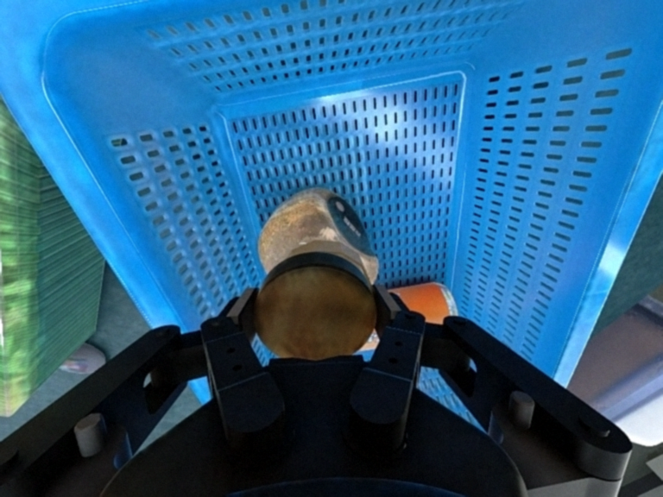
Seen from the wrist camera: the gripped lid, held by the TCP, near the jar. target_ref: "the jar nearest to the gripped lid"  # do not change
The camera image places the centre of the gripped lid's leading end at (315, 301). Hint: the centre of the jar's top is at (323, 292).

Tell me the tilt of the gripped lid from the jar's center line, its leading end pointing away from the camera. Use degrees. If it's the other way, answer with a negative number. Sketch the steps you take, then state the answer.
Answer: Leading end at (315, 301)
10 mm back along its center line: (315, 312)
If it were straight, that would be at (316, 313)
The difference has a component of 1.2 px toward the camera
At about 1.39 px/mm, that's 1.2 / 1.39 = 0.9 mm
Its back end leans asin(0.9 / 10) = 5° that way, so its leading end points away from the camera
Answer: 5
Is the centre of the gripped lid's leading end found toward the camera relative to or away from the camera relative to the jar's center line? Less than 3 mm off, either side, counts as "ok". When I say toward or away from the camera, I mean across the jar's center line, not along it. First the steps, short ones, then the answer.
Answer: Leading end at (315, 301), jar at (323, 292)
Gap along the axis ≈ 7.6 mm
Pushed straight on, it lands at (315, 293)
Its miss has a component of 1.0 px away from the camera
Scale that way ≈ 1.31 px/mm
Offset = 1.0 / 1.31 = 0.8 mm
Answer: ok
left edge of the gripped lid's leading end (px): (259, 305)
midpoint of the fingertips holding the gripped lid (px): (315, 301)
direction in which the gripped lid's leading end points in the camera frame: [-0.06, -0.39, 0.92]
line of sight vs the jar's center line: 37 degrees
